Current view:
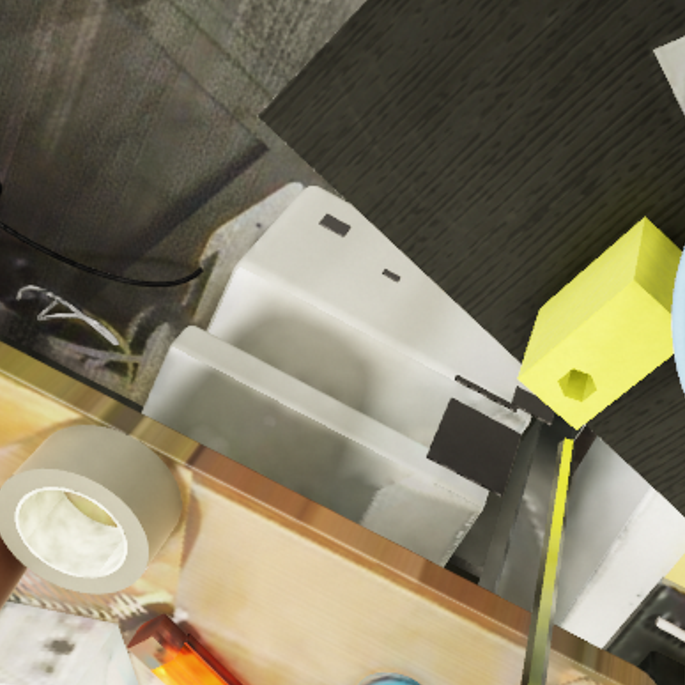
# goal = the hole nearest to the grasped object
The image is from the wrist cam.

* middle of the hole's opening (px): (577, 385)
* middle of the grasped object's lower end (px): (567, 444)
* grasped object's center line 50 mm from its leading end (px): (545, 553)
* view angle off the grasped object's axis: 29°
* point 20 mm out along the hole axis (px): (567, 428)
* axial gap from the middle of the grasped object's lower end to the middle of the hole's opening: 15.5 mm
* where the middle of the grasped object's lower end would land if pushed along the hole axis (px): (575, 410)
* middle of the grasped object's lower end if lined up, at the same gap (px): (569, 418)
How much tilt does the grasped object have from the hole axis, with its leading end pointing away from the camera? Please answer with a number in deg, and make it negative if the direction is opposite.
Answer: 8
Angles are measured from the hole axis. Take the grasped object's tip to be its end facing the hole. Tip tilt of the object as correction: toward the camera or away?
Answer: As correction, the tip should be tilted 8° toward the camera.
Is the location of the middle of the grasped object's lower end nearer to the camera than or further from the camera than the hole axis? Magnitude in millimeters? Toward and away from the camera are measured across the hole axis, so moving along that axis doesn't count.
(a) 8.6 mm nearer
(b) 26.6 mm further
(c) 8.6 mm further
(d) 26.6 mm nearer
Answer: c
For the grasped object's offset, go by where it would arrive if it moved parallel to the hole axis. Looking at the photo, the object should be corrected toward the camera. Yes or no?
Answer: Yes
